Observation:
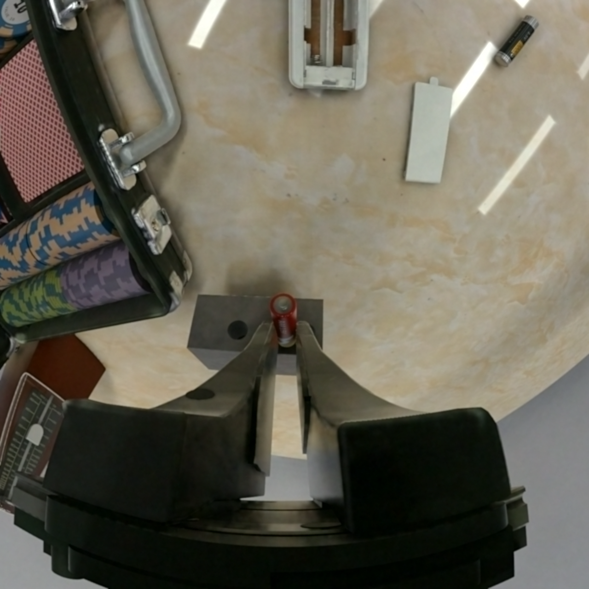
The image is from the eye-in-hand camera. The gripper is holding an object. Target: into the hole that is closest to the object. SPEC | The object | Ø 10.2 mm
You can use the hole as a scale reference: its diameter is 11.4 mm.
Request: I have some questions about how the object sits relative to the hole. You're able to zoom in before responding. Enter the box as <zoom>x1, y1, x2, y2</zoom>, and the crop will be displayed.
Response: <zoom>230, 270, 340, 380</zoom>
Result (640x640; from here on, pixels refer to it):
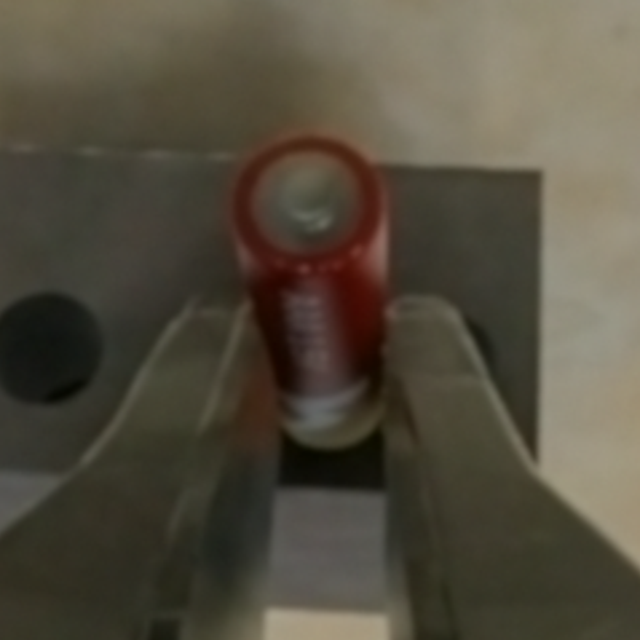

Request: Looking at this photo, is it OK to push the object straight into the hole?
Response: Not yet. Swing the object's back end 4 degrees further from the camera, pivoting on its leading end. Move the object 9.8 mm to the right and 3.5 mm further from the camera. Then slide it straight in.

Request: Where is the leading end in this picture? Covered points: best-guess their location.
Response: (329, 395)

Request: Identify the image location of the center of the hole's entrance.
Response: (437, 367)

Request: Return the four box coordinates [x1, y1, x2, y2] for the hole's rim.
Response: [375, 310, 500, 426]

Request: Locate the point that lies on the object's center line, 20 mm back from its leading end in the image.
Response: (320, 319)

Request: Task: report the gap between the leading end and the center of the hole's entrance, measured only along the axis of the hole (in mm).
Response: 3.0 mm

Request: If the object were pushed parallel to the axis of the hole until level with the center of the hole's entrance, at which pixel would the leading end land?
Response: (330, 407)
